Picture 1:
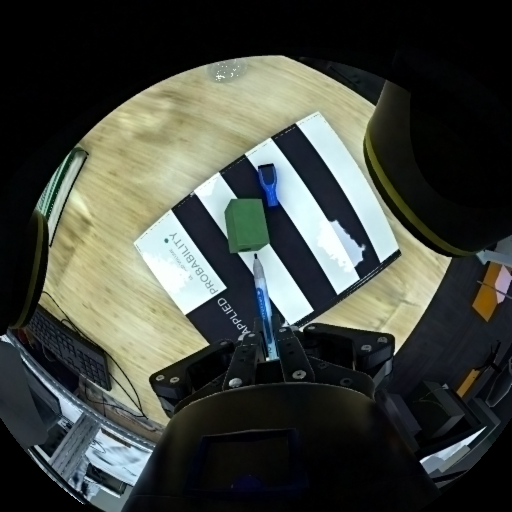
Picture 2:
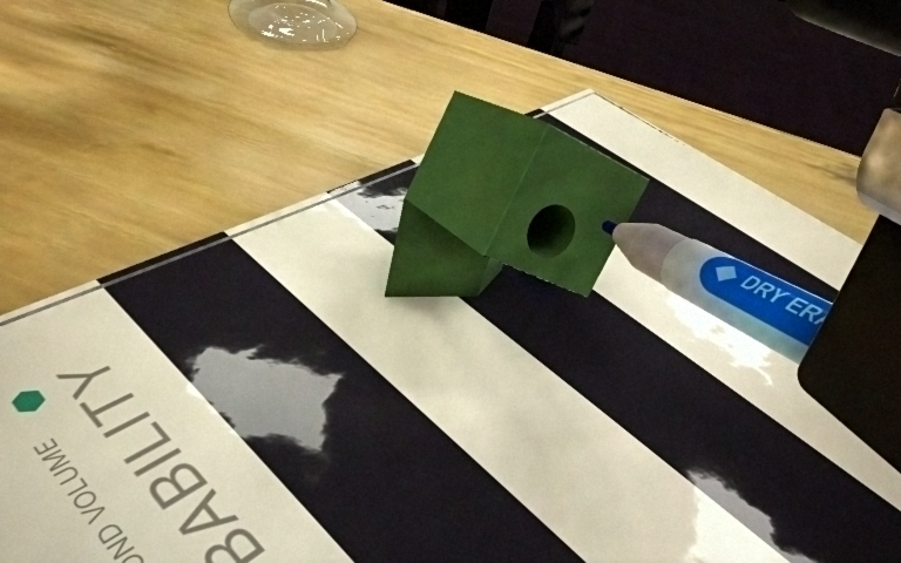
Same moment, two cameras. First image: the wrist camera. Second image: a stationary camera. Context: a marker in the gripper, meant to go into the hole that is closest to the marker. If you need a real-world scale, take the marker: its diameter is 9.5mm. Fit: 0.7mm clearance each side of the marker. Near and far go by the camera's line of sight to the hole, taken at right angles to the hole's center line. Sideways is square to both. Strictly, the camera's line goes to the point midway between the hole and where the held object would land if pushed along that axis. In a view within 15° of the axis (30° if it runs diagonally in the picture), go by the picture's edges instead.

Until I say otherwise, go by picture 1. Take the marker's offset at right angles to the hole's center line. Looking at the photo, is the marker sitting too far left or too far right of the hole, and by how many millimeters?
Too far right, 8.2 mm
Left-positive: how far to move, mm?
8.2 mm
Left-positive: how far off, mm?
-8.2 mm
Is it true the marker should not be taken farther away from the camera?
No
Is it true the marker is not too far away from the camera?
Yes
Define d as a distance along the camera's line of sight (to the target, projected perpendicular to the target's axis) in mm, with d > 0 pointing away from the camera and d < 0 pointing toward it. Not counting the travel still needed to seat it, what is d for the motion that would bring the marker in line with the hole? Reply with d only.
3.0
